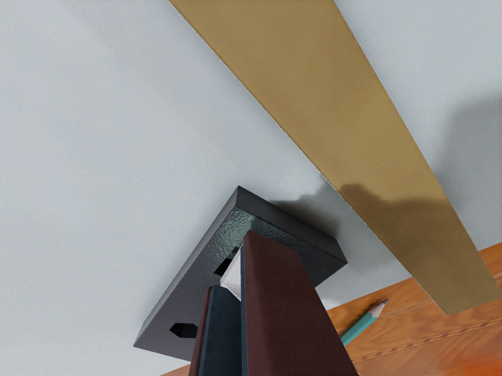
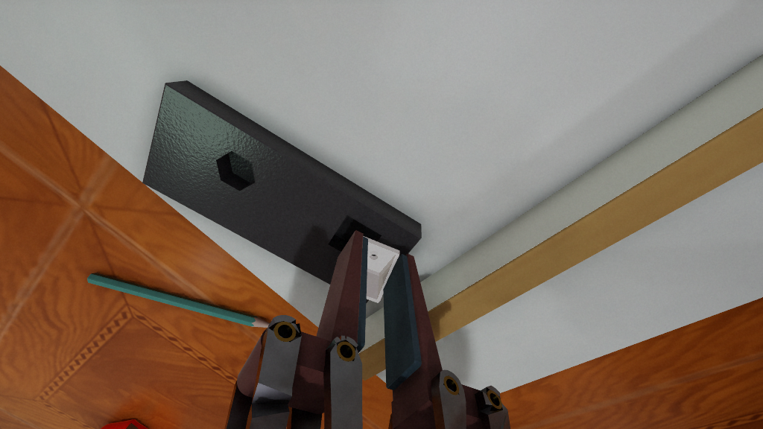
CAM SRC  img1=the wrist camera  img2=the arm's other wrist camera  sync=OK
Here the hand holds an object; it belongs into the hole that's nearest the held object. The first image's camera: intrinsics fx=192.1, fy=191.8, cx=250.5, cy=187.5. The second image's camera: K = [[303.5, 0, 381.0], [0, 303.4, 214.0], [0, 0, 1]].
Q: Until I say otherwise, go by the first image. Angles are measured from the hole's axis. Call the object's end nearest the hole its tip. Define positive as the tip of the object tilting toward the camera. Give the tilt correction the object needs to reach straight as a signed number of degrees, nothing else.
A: 2

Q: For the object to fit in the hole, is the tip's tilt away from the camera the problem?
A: Yes

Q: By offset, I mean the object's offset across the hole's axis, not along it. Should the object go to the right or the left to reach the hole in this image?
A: The left

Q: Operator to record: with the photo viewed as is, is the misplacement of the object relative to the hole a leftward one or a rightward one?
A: Rightward

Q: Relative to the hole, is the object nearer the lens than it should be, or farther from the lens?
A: Nearer

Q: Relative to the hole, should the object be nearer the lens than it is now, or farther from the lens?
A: Farther

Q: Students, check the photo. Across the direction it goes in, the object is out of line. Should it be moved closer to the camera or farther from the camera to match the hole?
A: Farther

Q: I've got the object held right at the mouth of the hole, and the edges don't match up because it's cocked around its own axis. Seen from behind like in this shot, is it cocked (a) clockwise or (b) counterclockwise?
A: b

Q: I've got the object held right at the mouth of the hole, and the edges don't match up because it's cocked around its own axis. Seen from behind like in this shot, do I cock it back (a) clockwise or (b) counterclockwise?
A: a

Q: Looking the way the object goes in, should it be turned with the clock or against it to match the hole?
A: With it

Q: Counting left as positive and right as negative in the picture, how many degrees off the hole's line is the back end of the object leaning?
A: -14°

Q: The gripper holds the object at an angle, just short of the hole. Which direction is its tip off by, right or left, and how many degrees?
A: Left, 14 degrees

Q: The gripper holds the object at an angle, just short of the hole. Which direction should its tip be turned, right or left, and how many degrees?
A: Right, 14 degrees
